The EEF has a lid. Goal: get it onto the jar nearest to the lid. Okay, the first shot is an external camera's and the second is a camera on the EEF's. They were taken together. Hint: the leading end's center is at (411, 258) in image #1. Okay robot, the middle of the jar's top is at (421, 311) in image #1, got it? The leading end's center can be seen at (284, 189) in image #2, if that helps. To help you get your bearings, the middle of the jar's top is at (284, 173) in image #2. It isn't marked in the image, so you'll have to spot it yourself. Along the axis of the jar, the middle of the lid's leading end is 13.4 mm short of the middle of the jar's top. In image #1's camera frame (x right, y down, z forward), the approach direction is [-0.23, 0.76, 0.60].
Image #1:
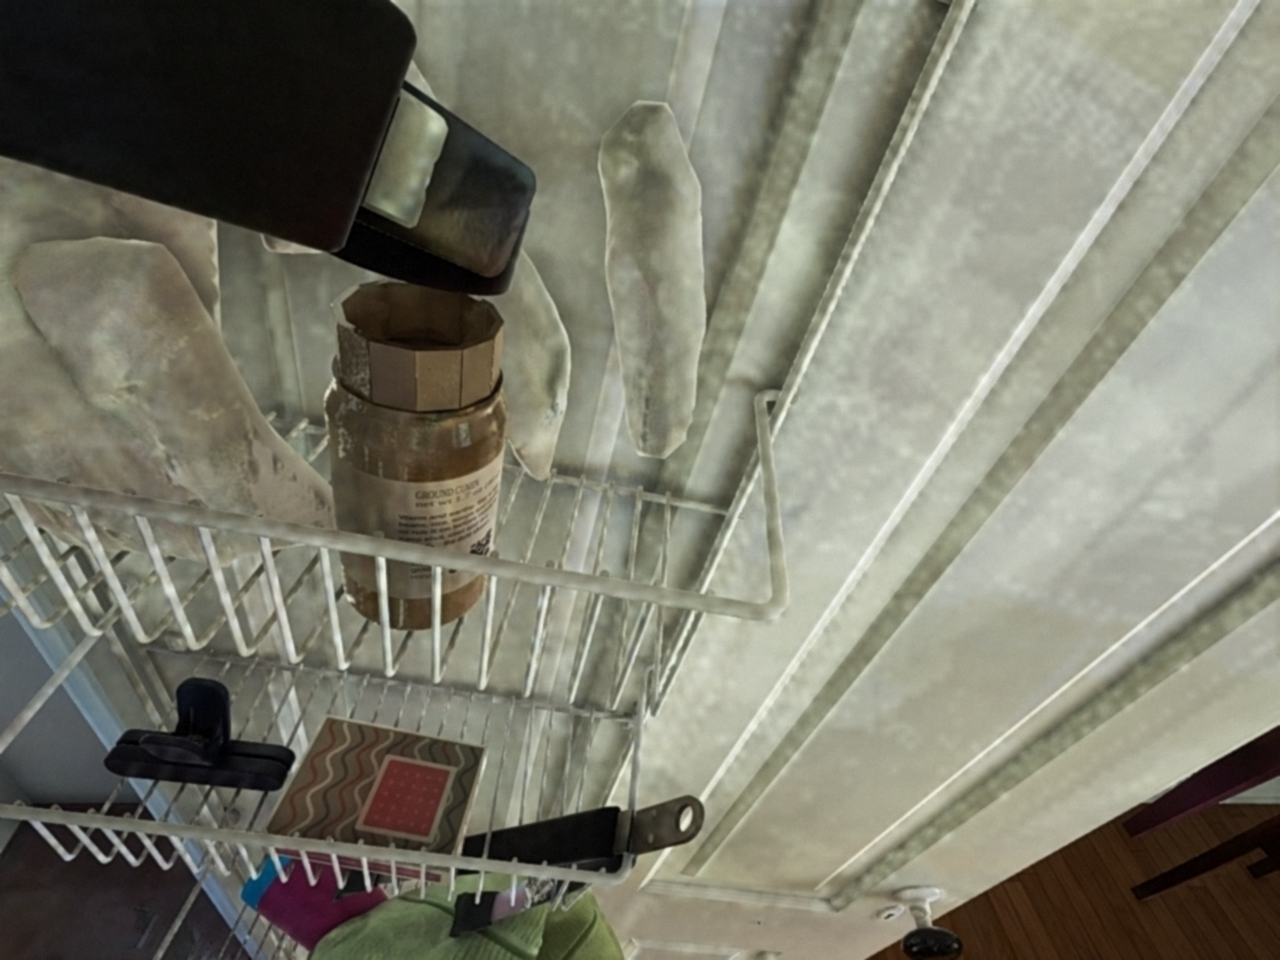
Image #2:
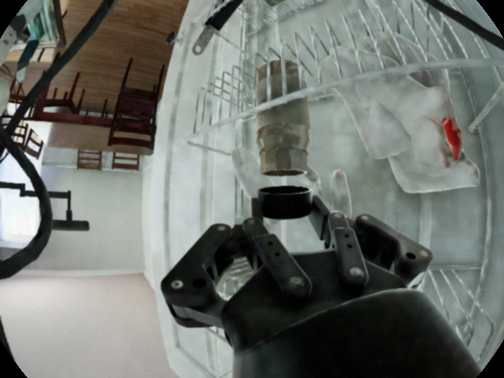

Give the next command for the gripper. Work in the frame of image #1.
Swing the lid's rear end 9.2° left and 8.4° towards the camera, pivoting on its leading end. Move the lid 2 mm right and 2 mm away from the camera. Then slide it straight on.
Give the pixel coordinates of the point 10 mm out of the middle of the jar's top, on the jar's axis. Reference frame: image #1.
(421, 270)
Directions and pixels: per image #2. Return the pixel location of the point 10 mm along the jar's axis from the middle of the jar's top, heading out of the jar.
(284, 185)
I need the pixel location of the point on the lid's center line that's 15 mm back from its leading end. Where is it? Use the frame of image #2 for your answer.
(284, 207)
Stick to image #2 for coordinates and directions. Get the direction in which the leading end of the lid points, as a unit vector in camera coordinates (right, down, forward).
[-0.04, -0.99, -0.15]
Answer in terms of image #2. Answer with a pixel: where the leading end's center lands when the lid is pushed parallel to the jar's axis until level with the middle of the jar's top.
(284, 173)
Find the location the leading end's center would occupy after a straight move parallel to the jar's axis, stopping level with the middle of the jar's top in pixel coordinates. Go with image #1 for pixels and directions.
(412, 313)
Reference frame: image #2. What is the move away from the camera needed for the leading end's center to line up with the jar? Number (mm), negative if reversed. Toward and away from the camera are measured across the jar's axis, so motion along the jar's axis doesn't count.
3
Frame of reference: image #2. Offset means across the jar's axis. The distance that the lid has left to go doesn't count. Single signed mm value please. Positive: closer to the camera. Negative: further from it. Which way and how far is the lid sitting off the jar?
3
